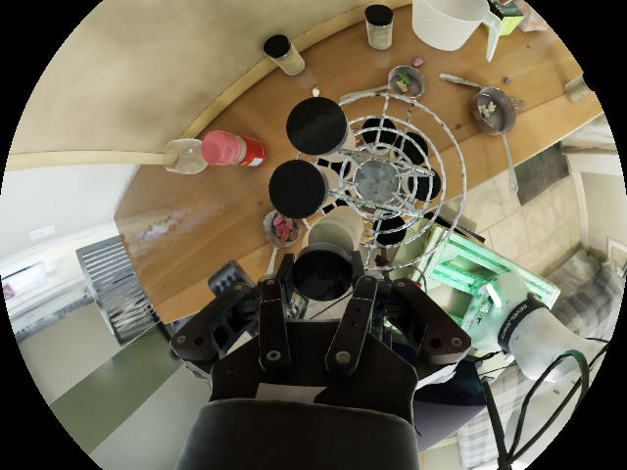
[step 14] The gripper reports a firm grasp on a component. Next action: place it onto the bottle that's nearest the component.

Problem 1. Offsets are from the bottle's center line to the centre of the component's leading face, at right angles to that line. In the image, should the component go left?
No

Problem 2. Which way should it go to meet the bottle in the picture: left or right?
Right

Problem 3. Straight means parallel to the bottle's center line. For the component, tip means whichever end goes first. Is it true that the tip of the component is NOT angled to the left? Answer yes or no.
no

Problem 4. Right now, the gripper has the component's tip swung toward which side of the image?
Left

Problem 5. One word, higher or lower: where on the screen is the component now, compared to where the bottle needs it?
lower

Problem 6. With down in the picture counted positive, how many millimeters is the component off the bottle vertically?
15.1 mm

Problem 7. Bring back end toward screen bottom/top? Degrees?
Toward screen top, 9°
